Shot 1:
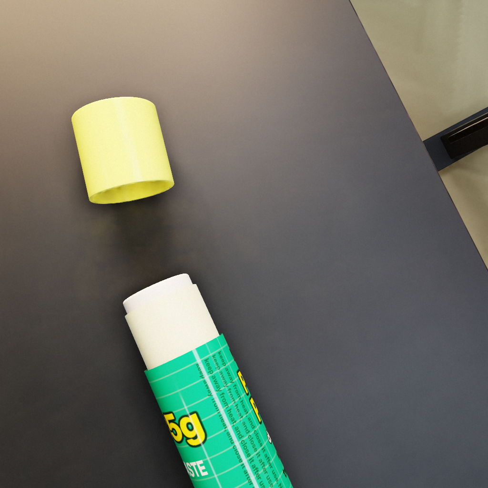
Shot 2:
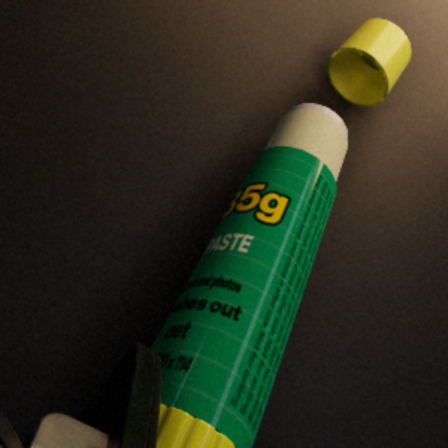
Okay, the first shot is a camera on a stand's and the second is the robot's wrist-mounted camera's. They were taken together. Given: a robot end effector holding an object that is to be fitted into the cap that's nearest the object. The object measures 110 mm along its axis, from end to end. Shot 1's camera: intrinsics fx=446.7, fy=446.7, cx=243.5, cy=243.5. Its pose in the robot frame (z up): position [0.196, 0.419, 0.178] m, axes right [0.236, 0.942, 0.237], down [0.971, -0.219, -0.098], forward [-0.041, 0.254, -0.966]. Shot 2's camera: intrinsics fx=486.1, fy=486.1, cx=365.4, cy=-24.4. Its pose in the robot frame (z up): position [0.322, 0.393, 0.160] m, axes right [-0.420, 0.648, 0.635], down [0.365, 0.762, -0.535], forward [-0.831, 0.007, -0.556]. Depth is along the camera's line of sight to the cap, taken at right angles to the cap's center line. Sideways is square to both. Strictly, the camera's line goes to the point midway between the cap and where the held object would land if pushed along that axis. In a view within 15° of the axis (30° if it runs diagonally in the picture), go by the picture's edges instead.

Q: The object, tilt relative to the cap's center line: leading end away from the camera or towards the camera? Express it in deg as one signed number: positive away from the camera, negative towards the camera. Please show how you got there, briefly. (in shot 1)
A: If it were straight, the object would be seen about 91° from end-on
It's seen about 84° from end-on
Its tail end leans 91 - 84 = 7° towards the camera, so its leading end points away from the camera
Answer: 7
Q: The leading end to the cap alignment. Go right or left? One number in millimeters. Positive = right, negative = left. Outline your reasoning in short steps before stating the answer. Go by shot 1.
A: Leading end at (155, 287), cap at (132, 192)
Gap along the axis ≈ 34.9 mm
Pushed straight in, it lands at (133, 192)
Its miss has a component of 0.5 px right
Scale that way ≈ 2.86 px/mm
Offset = 0.5 / 2.86 = 0.2 mm
Answer: -0.2
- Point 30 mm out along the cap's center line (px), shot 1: (151, 274)
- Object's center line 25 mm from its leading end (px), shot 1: (184, 352)
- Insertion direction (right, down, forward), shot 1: [-0.24, -0.97, 0.04]
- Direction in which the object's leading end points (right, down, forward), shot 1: [-0.43, -0.90, 0.11]
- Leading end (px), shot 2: (316, 128)
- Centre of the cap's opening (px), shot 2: (356, 77)
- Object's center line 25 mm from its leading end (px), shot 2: (293, 180)
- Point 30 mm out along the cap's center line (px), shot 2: (323, 119)
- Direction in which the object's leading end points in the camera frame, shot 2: [0.22, -0.43, 0.88]
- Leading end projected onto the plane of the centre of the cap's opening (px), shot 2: (356, 78)
